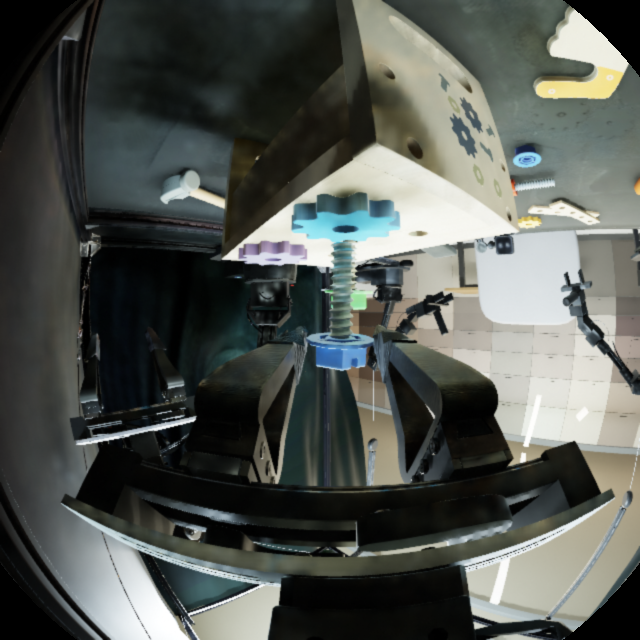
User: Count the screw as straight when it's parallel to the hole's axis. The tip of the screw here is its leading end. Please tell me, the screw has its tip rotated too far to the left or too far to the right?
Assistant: Too far to the right.

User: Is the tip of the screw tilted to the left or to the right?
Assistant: The tip is tilted to the right.

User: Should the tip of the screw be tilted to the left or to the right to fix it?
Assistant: The tip should be tilted to the left.

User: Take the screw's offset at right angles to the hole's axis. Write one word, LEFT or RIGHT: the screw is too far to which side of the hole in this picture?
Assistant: LEFT

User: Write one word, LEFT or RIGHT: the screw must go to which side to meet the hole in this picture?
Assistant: RIGHT

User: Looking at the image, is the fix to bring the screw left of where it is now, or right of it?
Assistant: The fix is to bring it right.

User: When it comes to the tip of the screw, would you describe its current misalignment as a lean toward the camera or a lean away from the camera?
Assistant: Toward

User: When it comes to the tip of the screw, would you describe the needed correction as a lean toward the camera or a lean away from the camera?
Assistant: Away
